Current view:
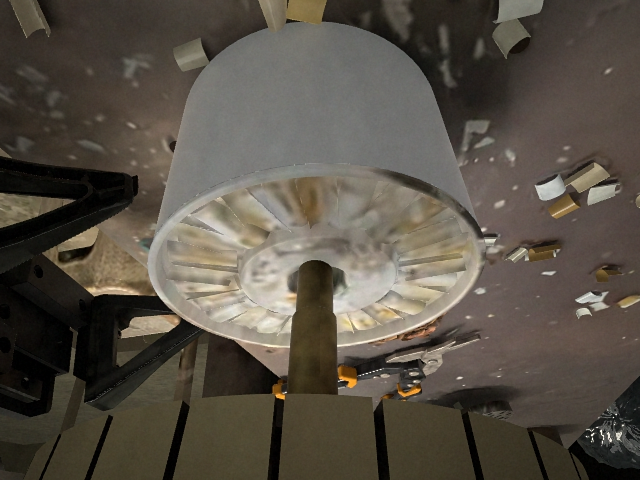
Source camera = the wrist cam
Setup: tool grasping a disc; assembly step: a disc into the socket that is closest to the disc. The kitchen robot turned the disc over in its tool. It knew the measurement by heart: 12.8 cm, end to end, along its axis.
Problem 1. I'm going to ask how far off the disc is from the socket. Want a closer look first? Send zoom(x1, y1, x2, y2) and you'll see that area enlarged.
zoom(190, 220, 420, 450)
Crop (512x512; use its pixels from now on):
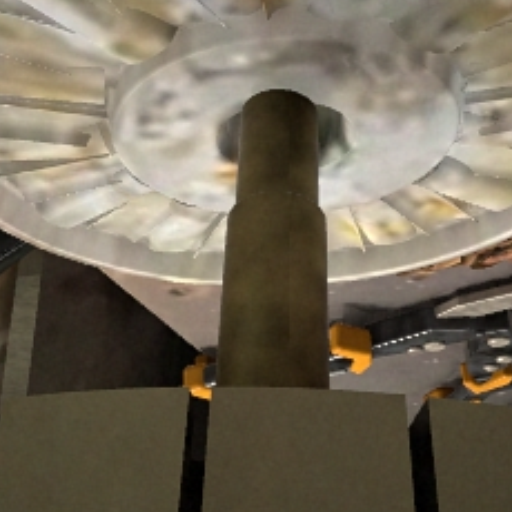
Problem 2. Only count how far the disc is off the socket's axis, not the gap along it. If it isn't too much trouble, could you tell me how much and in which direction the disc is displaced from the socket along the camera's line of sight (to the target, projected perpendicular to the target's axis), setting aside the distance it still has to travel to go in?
14.3 mm toward the camera
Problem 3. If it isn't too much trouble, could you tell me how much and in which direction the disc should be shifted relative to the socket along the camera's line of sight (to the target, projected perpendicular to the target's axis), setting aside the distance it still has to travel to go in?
14.3 mm away from the camera
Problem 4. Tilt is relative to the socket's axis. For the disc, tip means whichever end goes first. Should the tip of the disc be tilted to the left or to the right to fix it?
The tip should be tilted to the left.
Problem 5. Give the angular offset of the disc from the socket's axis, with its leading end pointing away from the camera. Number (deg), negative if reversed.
9
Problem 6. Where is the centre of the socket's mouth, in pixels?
[286, 139]
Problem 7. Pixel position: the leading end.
[279, 113]
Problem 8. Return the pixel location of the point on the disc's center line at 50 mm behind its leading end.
[272, 398]
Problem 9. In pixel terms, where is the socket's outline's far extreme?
[287, 172]
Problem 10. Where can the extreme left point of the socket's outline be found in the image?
[218, 143]
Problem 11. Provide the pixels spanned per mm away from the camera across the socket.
2.8
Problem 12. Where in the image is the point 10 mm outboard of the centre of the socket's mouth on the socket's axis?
[288, 188]
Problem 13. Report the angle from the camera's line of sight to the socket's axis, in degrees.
59 degrees
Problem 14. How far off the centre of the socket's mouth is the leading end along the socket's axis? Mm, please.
3.2 mm
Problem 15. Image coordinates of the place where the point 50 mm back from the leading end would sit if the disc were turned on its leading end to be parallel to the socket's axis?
[293, 419]
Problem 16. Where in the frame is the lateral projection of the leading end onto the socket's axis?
[287, 155]
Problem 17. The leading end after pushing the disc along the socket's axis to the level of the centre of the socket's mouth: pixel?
[278, 98]
